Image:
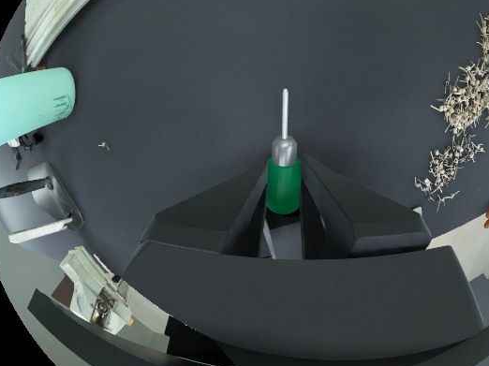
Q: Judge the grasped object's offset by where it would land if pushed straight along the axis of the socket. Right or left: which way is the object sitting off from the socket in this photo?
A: left
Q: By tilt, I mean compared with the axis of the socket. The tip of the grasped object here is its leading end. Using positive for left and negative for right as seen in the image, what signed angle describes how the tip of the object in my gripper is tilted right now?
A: 8°
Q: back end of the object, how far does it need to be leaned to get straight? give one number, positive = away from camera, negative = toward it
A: +3°
